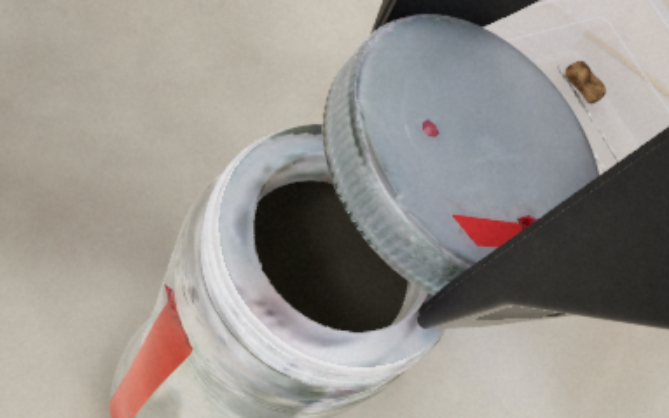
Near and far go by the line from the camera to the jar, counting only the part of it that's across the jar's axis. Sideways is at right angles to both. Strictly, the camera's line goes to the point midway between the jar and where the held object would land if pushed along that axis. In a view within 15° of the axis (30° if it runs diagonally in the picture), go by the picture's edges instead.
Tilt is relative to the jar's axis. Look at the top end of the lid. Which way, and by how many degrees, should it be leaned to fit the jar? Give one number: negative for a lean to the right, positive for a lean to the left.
+5°

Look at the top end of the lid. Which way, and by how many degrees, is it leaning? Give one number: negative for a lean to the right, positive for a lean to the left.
-5°

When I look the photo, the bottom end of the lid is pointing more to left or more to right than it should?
left

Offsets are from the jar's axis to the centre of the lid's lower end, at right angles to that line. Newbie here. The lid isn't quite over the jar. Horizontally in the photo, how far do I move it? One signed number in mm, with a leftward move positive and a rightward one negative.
+4.4 mm

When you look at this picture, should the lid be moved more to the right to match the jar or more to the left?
left

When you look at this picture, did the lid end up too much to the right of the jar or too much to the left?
right

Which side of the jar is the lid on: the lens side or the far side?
the far side

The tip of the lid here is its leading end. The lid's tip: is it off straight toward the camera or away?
Toward, by 6°.
